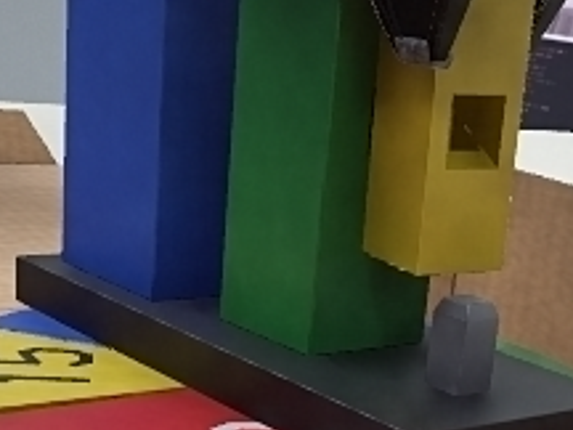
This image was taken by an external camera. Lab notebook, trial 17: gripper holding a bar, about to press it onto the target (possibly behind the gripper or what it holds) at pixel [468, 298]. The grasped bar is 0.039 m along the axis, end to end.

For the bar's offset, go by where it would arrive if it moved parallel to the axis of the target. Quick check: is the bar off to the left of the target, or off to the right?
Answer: It's off to the left.
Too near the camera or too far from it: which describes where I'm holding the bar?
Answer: Too far from it.
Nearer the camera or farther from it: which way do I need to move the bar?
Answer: Nearer the camera.
